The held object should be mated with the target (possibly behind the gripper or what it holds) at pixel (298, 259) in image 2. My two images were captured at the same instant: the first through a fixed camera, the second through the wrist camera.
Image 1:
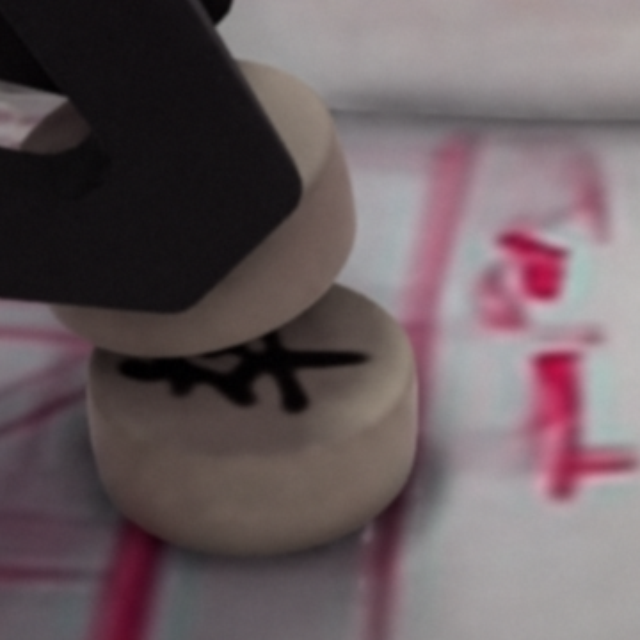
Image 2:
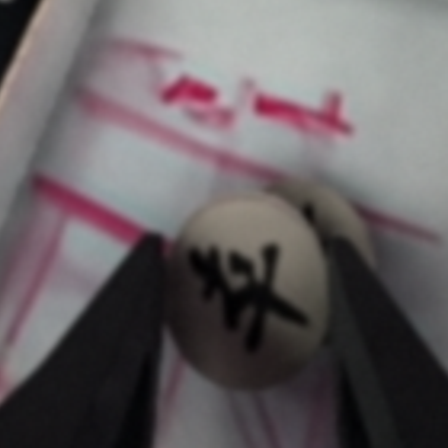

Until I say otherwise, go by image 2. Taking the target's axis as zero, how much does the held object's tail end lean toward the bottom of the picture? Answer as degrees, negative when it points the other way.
11
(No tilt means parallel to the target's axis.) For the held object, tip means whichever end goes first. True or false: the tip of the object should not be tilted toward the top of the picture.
True
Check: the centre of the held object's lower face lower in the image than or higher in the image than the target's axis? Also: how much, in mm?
lower, 2.2 mm
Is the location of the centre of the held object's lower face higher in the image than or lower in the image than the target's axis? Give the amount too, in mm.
lower, 2.2 mm
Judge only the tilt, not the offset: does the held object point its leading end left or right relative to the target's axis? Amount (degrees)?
left, 4°
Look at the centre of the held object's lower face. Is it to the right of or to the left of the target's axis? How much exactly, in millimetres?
left, 8.8 mm
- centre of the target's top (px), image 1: (253, 356)
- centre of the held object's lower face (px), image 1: (201, 251)
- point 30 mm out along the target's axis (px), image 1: (232, 23)
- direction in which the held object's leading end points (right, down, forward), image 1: [0.07, 0.69, 0.72]
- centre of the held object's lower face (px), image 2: (246, 274)
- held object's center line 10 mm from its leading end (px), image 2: (246, 291)
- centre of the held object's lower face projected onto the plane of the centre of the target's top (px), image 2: (248, 273)
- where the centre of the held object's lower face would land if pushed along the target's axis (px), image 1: (205, 299)
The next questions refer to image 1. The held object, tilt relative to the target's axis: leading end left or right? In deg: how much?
right, 11°
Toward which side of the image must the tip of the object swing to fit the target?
Left
